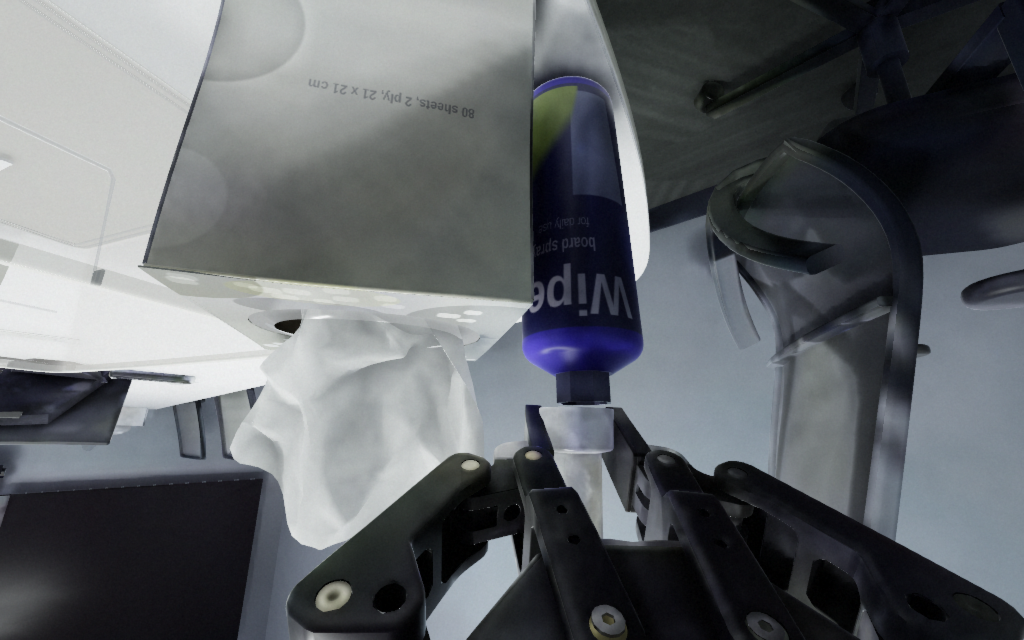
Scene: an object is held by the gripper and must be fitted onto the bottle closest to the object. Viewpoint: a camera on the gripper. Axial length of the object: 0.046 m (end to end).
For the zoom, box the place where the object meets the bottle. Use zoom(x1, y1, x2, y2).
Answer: zoom(500, 370, 650, 520)
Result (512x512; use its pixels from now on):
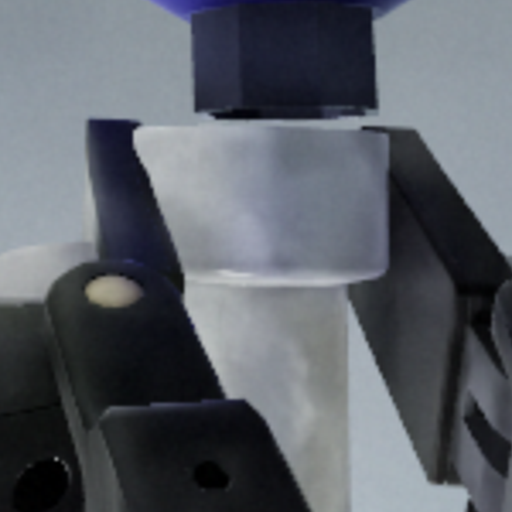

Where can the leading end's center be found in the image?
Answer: (258, 131)

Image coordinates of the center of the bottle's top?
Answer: (287, 114)

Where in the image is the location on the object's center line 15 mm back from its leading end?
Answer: (260, 269)

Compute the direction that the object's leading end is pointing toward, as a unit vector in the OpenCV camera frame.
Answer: [0.02, -0.97, 0.24]

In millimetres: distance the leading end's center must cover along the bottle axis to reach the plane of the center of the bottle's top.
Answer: 2.7 mm

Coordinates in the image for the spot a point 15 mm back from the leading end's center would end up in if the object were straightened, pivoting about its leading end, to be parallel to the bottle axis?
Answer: (264, 269)

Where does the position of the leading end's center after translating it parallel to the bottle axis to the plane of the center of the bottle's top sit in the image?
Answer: (258, 107)

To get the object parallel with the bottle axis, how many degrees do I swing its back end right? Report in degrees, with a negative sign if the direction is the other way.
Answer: 1

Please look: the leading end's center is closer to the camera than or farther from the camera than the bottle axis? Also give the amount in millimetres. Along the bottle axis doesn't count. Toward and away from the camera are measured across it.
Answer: Can't tell exactly from this view: somewhere between 24.0 mm closer and 3.0 mm closer. A closer look or another angle would help.

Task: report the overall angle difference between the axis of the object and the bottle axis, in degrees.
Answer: 2
